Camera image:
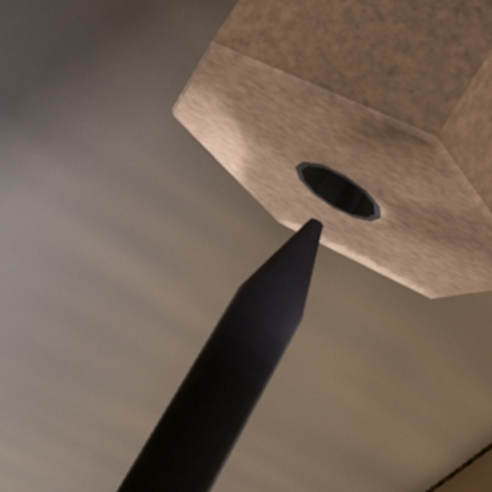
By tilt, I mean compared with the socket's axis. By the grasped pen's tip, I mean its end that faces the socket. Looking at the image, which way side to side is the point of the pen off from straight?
Left

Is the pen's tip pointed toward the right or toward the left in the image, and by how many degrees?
Toward the left, 3°

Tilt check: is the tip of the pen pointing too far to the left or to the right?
left

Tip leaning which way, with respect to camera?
Away from the camera.

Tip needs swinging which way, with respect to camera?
Toward the camera.

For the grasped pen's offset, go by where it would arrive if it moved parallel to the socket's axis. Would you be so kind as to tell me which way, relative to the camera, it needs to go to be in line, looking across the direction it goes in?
Away from the camera

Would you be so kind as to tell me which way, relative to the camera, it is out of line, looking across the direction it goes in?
Toward the camera

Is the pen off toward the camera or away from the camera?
toward the camera
